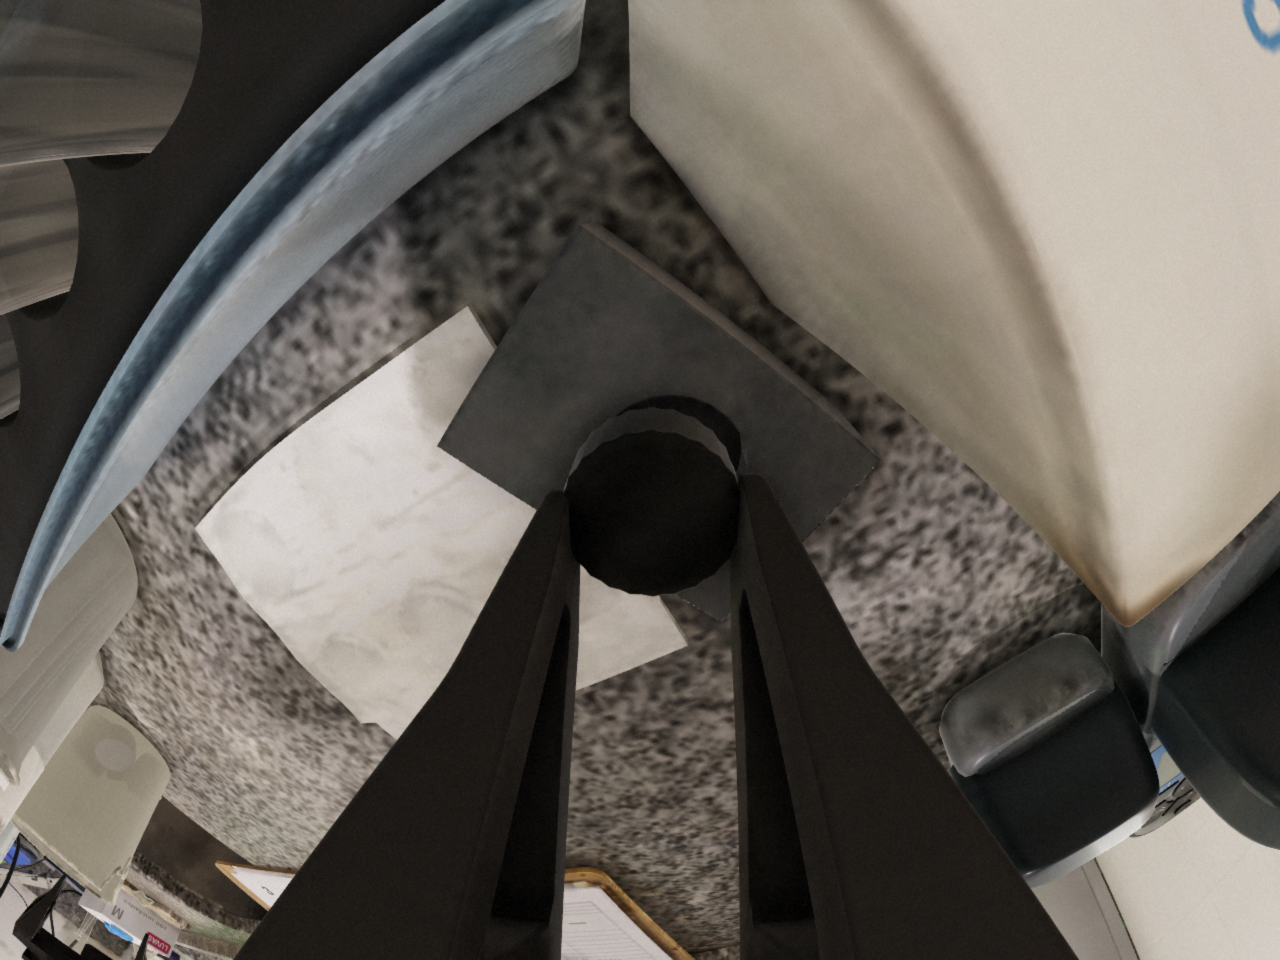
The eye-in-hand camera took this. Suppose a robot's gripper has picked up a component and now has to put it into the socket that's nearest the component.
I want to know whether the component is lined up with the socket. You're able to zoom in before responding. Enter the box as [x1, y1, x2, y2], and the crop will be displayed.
[510, 270, 890, 650]
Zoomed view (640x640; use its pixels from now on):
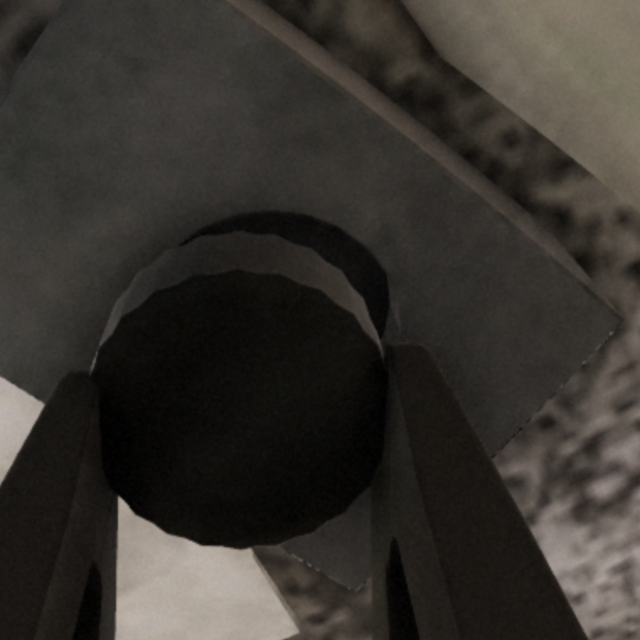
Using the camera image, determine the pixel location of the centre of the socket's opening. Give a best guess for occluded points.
(270, 335)
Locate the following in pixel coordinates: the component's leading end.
(240, 360)
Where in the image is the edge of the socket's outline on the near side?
(264, 209)
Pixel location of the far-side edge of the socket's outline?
(274, 448)
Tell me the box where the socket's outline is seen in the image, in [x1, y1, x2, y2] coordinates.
[138, 210, 400, 447]
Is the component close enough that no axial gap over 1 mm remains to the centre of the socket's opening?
No
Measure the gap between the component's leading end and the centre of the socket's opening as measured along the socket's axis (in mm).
11 mm
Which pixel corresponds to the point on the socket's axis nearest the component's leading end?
(274, 386)
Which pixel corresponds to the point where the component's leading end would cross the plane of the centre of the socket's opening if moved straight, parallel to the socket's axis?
(239, 312)
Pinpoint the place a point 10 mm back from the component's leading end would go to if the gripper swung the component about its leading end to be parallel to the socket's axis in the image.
(241, 415)
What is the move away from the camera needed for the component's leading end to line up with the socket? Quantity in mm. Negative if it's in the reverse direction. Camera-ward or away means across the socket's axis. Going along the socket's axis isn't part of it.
3
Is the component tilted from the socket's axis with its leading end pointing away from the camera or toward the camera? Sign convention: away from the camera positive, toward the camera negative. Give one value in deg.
4
